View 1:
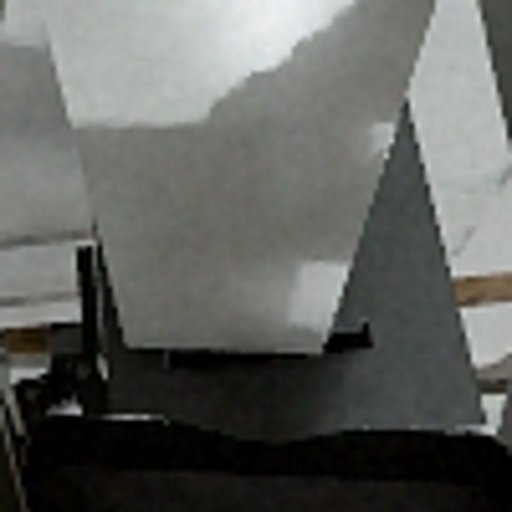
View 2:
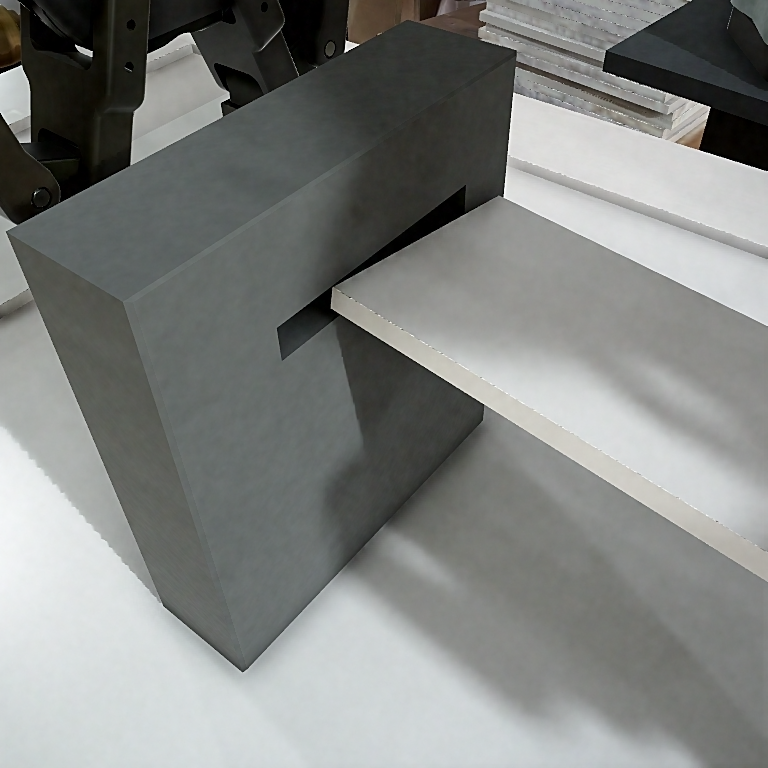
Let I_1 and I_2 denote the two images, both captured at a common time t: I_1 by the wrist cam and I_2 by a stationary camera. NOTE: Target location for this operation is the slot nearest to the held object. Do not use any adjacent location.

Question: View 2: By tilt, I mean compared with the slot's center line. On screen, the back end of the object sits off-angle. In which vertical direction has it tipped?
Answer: Down
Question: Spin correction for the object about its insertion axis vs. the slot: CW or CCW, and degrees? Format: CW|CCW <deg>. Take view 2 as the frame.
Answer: CCW 8
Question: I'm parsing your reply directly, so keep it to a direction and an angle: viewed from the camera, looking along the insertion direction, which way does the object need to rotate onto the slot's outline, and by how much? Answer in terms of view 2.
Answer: counterclockwise 8°
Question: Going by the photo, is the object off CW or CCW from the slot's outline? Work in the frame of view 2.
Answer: It's off 8° CW.
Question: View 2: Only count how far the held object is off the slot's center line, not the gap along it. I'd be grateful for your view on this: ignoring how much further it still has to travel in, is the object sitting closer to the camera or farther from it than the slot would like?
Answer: farther
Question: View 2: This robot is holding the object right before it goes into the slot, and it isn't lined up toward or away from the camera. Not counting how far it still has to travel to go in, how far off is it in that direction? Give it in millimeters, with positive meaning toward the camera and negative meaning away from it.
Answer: -10.1 mm
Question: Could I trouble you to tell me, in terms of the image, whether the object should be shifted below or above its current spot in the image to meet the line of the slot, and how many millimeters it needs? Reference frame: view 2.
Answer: Below, 6.7 mm
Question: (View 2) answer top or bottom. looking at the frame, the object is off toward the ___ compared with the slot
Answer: top
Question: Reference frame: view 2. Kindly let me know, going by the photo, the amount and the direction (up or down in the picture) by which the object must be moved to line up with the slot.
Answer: Down, 6.7 mm
